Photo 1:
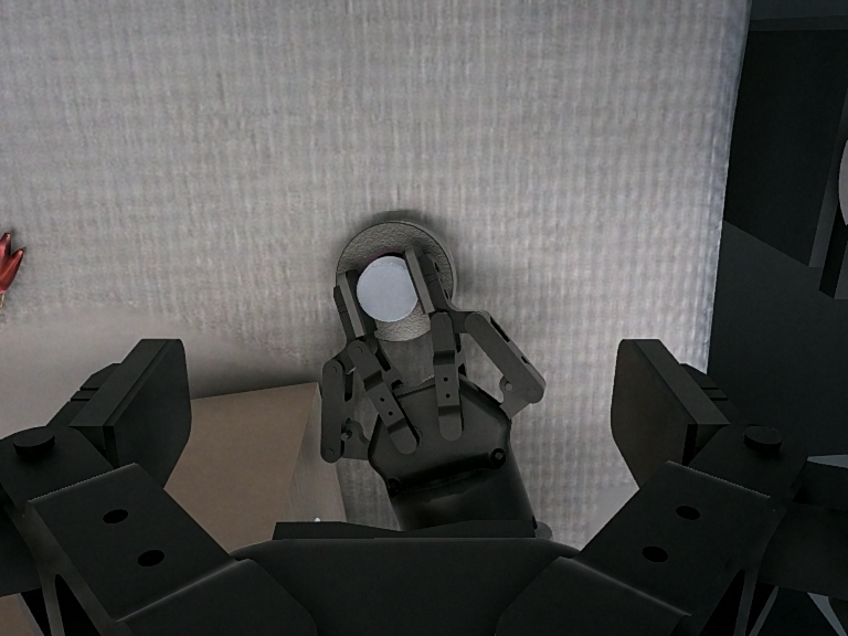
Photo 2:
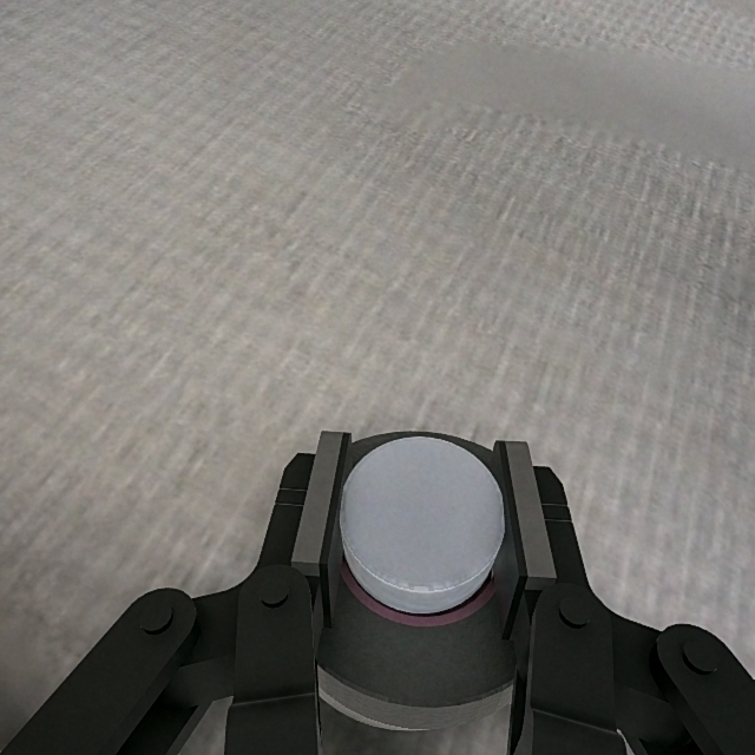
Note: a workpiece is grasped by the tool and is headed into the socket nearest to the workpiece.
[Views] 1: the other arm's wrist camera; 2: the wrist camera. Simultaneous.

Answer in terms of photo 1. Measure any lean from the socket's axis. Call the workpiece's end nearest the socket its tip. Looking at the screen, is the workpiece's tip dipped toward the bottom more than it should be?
No

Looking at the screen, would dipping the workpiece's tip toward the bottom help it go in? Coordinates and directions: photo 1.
Yes

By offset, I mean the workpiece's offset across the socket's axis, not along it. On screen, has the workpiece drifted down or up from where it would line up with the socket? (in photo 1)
Down

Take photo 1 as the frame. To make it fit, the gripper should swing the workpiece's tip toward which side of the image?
Right

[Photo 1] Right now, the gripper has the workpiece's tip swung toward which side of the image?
Left

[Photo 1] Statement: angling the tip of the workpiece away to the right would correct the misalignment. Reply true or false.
true
